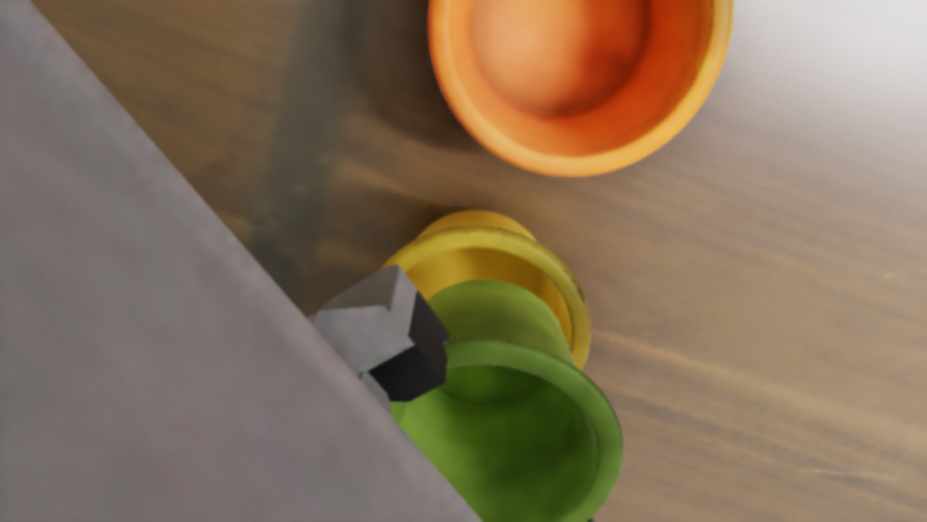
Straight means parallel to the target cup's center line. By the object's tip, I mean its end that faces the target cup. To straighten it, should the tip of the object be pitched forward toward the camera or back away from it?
The tip should be pitched back away from the camera.

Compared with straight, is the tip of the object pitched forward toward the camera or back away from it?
The tip is pitched forward toward the camera.

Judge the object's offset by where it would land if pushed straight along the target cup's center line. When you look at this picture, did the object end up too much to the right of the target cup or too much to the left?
right

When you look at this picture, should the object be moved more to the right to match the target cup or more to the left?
left
